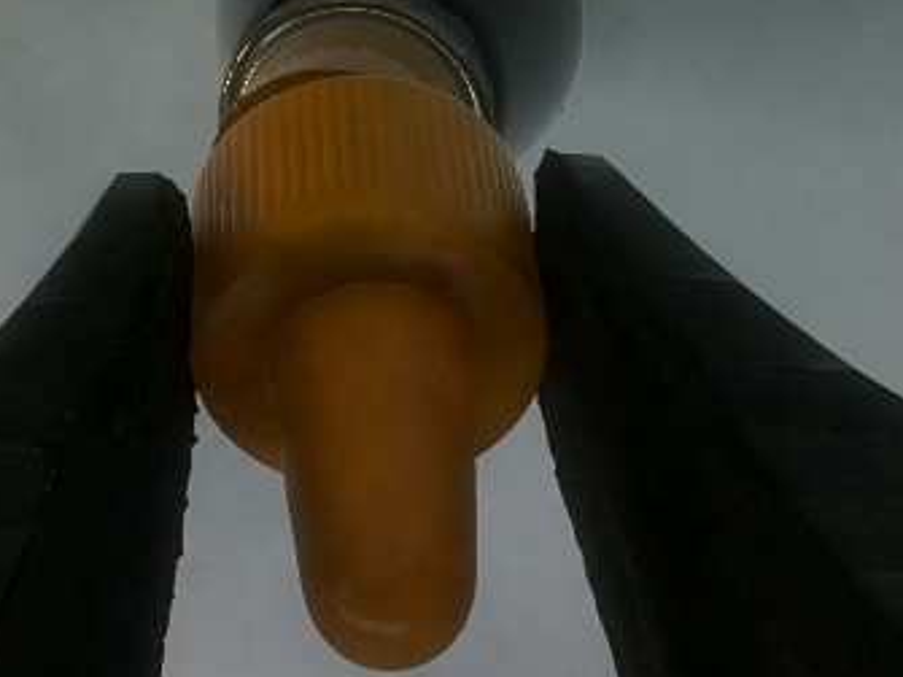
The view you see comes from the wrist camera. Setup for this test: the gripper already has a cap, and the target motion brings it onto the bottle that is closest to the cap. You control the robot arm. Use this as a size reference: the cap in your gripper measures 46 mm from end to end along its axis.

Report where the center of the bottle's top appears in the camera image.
[329, 189]
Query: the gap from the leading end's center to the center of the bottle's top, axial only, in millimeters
7.7
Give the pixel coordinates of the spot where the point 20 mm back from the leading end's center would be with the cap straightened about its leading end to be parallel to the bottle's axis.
[326, 313]
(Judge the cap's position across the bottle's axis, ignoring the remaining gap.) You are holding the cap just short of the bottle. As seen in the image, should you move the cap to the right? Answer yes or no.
No
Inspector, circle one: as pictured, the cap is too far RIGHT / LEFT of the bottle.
Right
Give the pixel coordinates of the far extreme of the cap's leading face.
[305, 341]
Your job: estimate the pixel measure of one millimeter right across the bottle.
10.0
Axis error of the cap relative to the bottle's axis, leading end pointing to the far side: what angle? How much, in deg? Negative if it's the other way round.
-9
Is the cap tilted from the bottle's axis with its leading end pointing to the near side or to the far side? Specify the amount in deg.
9° to the near side
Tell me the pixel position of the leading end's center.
[358, 216]
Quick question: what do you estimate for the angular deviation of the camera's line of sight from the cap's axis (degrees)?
36
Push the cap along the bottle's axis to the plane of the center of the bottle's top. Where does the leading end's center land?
[367, 186]
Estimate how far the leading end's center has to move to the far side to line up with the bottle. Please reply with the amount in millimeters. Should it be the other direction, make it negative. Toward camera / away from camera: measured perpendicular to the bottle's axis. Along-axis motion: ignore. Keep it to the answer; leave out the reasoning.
1.8
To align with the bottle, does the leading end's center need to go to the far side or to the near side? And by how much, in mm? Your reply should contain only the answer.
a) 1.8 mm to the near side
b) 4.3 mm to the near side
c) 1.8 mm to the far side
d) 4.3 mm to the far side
c
